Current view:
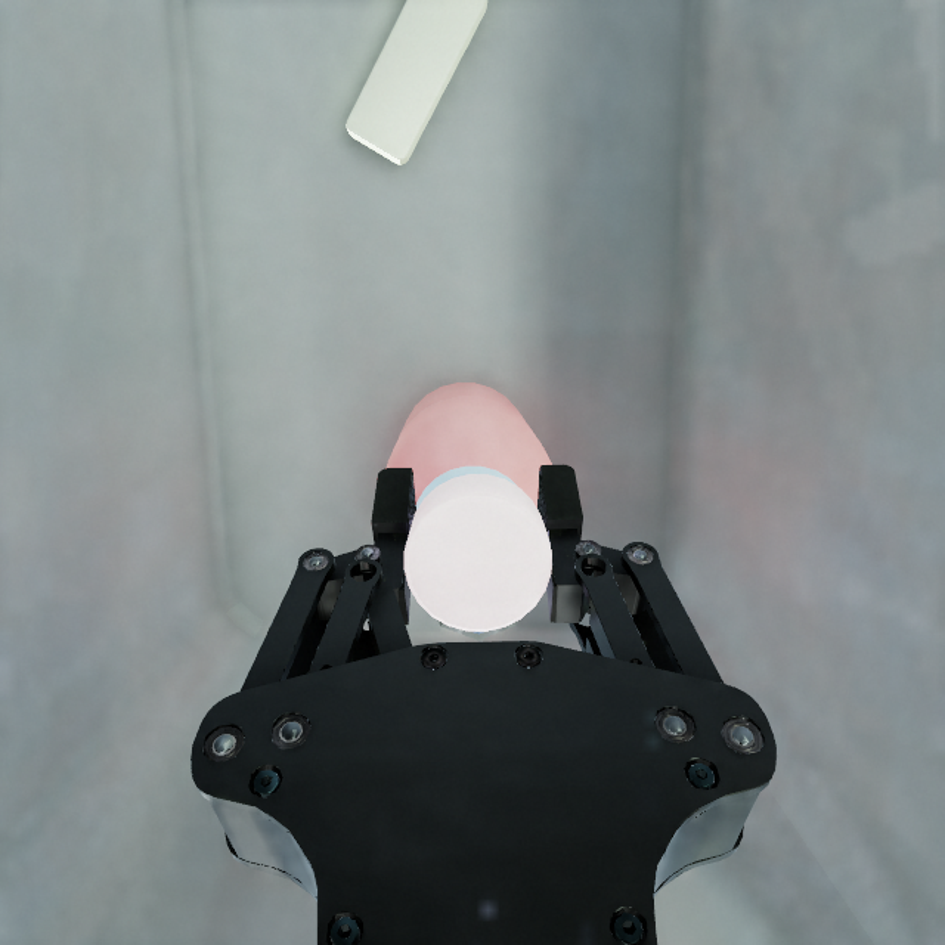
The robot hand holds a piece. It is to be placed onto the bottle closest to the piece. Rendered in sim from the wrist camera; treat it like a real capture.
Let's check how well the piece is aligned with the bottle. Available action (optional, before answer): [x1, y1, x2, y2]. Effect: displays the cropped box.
[290, 390, 620, 720]
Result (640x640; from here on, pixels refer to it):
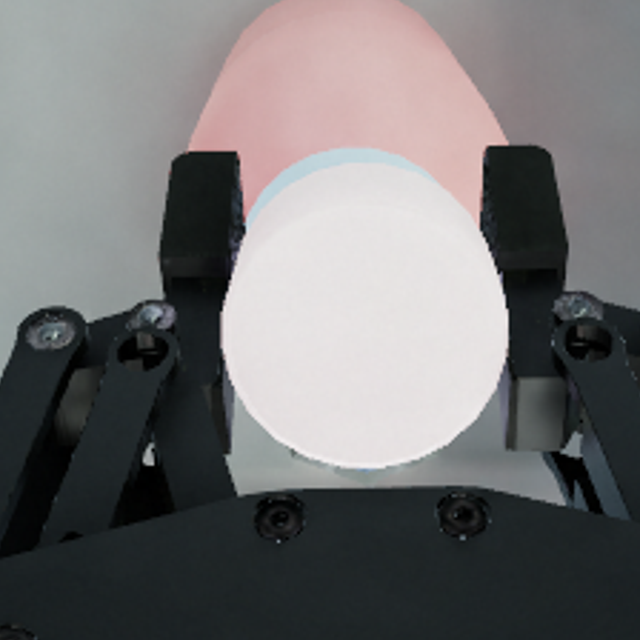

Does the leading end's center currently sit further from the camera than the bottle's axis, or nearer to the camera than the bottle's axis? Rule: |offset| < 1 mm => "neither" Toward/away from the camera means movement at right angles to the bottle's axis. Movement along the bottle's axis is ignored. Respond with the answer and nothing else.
nearer

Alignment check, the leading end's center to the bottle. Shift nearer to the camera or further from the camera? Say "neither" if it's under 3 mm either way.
further

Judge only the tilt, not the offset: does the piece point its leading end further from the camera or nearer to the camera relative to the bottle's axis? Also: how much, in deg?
0 degrees

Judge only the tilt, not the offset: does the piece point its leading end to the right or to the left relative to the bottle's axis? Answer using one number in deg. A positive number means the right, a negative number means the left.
1

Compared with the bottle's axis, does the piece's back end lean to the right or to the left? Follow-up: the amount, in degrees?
1 degree left
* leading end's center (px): [363, 290]
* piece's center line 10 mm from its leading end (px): [364, 317]
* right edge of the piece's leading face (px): [494, 278]
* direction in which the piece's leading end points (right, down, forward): [0.00, -0.20, 0.98]
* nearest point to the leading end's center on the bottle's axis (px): [366, 397]
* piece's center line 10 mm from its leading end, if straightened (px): [366, 317]
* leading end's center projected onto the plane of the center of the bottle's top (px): [362, 282]
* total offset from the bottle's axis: 12.9 mm
